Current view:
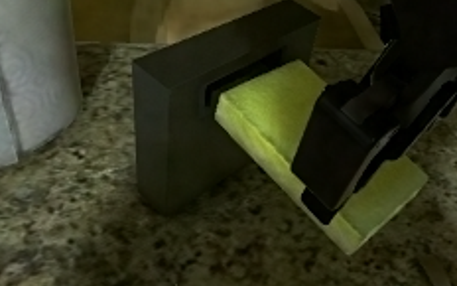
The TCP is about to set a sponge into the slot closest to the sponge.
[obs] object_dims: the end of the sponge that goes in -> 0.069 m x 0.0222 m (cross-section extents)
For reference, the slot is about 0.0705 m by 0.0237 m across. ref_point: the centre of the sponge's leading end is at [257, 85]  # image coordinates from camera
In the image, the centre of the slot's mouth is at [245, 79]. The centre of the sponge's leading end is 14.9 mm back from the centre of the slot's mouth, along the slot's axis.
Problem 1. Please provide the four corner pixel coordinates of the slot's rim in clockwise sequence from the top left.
[206, 85], [283, 47], [277, 74], [203, 115]
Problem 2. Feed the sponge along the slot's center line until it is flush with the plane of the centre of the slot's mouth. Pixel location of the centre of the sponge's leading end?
[240, 73]
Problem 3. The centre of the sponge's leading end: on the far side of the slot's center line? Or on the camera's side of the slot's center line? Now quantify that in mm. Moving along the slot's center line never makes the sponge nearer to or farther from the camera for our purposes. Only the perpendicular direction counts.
Can't tell exactly from this view: somewhere between 19.0 mm to the camera's side and 8.0 mm to the camera's side. I'd look again from closer, or from another side.
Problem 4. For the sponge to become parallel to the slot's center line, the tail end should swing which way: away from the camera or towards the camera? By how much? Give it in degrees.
towards, 4°
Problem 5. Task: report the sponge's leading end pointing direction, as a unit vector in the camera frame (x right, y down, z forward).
[-0.69, -0.66, 0.29]
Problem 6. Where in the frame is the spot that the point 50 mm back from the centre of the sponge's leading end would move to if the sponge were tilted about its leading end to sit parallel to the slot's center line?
[317, 128]
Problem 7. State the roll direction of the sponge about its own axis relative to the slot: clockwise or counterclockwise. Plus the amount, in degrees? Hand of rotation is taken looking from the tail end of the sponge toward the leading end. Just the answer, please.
0°
